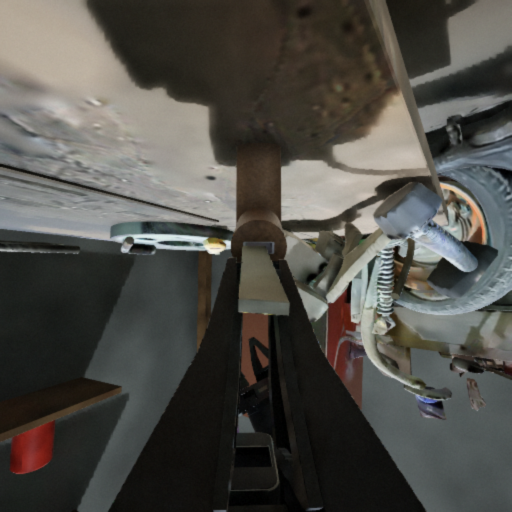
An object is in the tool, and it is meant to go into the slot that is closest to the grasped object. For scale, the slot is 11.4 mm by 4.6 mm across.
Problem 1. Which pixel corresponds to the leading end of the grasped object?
[254, 249]
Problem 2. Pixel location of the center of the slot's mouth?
[258, 247]
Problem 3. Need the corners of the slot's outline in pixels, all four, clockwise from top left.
[245, 242], [272, 242], [272, 253], [245, 252]
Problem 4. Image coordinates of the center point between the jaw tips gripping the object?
[256, 267]
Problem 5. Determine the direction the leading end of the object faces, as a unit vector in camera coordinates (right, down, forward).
[-0.05, -0.29, 0.96]
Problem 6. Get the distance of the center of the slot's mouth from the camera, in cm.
11.9 cm
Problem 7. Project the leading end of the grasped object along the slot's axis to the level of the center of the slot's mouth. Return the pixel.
[254, 248]
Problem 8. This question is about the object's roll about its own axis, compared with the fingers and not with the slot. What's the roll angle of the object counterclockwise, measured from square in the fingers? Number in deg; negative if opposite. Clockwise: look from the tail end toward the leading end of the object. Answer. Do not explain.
0
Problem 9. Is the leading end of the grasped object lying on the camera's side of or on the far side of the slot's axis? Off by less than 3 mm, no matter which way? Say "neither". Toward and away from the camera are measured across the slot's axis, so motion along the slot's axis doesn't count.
neither
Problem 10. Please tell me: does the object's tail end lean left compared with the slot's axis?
no
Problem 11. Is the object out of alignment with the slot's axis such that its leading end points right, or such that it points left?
left
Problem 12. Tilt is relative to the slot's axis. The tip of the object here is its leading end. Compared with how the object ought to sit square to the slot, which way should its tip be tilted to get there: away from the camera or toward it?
Toward it
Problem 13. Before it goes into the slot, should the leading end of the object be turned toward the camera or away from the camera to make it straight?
toward
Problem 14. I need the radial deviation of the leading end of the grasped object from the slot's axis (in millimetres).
1.9 mm
